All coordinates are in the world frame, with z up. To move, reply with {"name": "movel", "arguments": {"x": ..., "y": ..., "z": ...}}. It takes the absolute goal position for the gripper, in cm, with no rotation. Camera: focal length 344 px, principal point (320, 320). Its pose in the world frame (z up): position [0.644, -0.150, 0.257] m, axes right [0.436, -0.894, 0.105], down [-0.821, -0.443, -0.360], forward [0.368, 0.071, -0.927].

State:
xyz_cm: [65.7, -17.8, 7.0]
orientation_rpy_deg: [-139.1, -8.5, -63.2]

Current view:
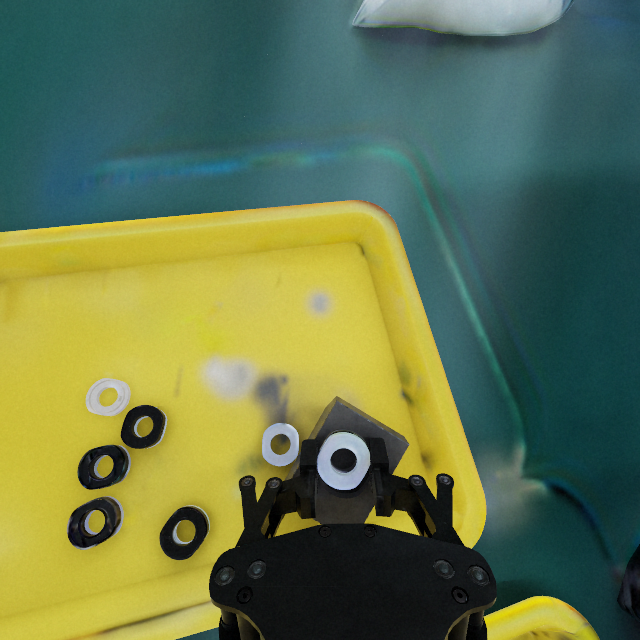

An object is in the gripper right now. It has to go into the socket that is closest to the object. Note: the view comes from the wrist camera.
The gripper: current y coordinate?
-17.8
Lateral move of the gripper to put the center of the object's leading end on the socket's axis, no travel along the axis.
{"name": "movel", "arguments": {"x": 65.0, "y": -18.3, "z": 6.8}}
